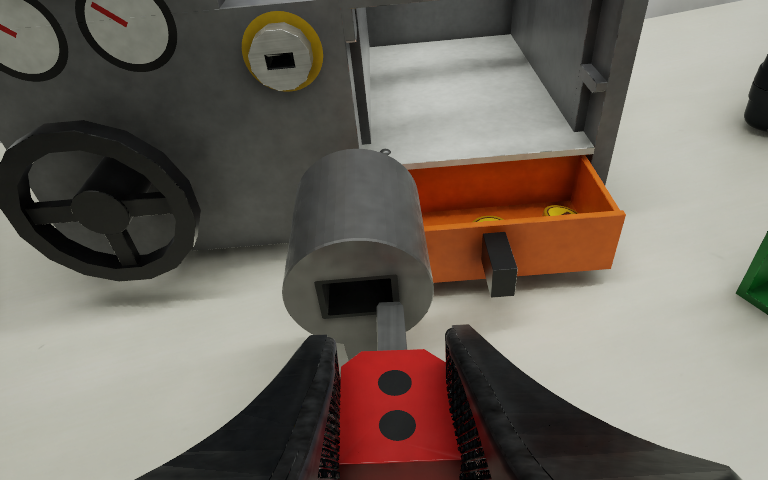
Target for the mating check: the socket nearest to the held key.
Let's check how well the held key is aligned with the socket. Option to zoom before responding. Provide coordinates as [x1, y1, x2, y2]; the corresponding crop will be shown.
[250, 120, 610, 480]
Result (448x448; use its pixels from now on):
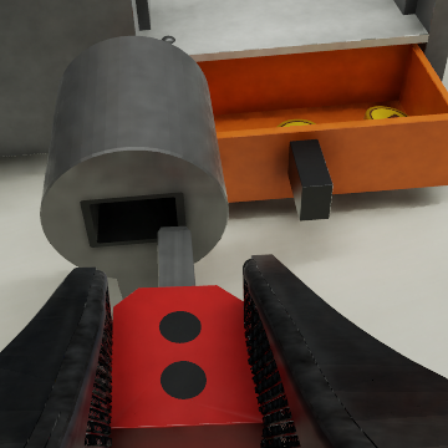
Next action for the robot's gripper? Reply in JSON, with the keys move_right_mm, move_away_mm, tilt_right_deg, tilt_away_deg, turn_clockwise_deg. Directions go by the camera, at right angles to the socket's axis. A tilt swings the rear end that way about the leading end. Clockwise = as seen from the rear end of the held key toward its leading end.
{"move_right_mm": -9.3, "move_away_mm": -1.5, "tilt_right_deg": 1, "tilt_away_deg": 8, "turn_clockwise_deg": -3}
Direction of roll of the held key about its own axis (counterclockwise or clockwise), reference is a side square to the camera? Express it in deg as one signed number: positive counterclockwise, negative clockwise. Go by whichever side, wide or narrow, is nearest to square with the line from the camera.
-2
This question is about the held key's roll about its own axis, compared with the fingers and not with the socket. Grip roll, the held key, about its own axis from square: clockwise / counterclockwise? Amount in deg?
2 degrees clockwise
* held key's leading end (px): (173, 228)
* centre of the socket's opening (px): (135, 220)
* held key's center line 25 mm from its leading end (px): (177, 303)
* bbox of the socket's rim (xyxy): [88, 196, 178, 243]
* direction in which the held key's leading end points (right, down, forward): [-0.03, -0.53, 0.85]
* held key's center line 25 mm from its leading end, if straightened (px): (179, 314)
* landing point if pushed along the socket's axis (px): (173, 223)
